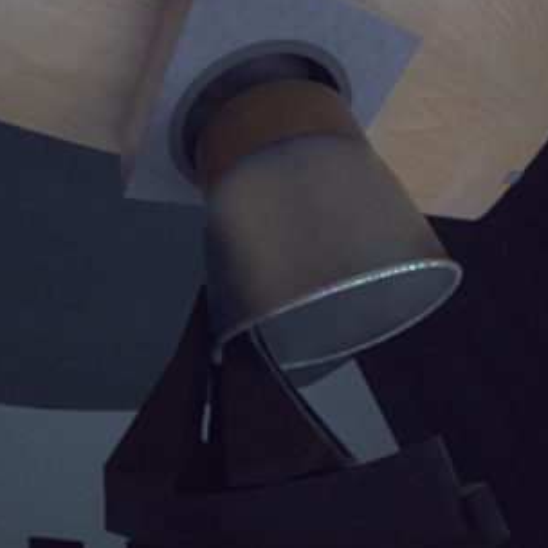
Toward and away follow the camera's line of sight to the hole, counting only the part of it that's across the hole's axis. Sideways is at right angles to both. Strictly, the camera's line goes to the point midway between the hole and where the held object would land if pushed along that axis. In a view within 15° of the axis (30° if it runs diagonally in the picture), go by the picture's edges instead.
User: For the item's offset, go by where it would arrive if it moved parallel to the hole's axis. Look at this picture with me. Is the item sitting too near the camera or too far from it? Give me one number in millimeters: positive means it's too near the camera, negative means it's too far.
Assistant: -5.9 mm
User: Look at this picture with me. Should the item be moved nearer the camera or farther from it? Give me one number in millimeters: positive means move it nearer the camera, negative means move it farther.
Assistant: +5.9 mm
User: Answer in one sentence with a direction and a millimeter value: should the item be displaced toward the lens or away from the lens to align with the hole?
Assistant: It should be displaced 5.9 mm toward the lens.
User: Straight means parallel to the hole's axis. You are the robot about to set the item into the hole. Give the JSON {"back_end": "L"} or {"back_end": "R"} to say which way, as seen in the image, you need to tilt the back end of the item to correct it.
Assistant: {"back_end": "R"}
